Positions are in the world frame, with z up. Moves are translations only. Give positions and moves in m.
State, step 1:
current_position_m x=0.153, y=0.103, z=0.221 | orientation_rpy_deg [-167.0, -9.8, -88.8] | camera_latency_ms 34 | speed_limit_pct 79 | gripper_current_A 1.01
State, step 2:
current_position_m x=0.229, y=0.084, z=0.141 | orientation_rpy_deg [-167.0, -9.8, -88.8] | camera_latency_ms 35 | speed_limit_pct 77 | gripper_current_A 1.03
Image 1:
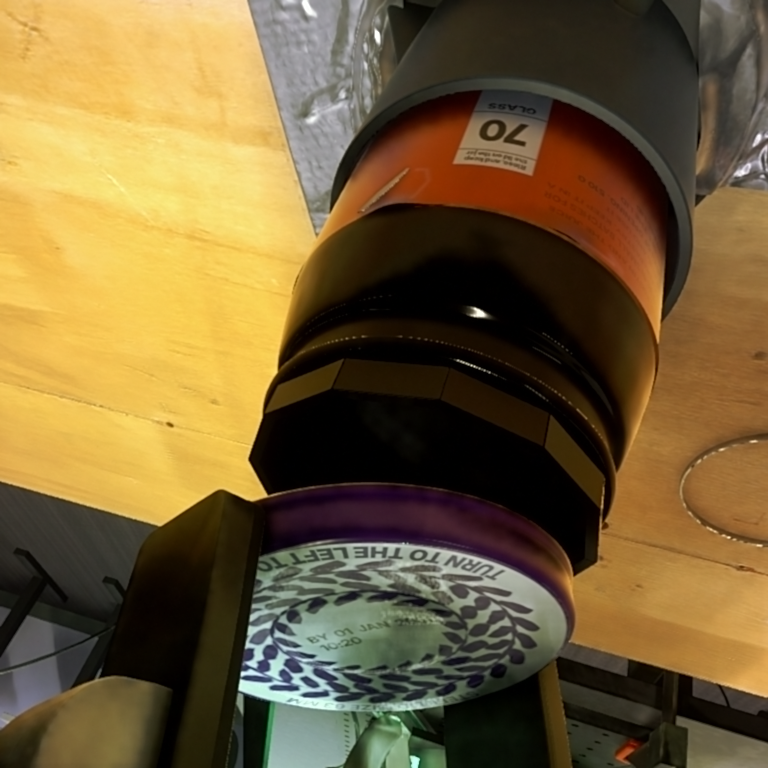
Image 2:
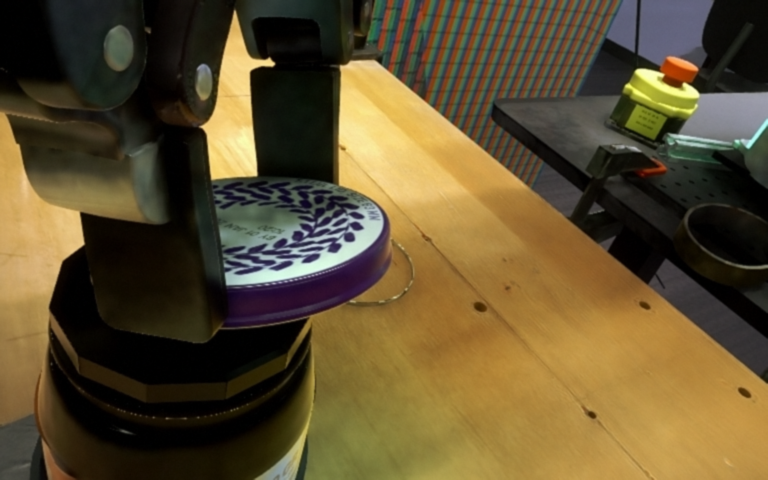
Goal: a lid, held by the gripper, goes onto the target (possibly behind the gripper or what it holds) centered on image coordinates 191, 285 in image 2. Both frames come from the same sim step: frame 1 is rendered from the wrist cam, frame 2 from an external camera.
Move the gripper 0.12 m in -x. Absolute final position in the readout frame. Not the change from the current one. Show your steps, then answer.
Now at x=0.229, y=0.084, z=0.141
Move by x=-0.120, y=0.000, z=0.000
x: 0.229 - 0.120 = 0.109
y: 0.084 + 0.000 = 0.084
z: 0.141 + 0.000 = 0.141
=> x=0.109, y=0.084, z=0.141
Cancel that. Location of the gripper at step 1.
x=0.153, y=0.103, z=0.221
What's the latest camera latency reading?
35 ms
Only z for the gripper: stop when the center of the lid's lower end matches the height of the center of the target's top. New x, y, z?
x=0.229, y=0.084, z=0.129
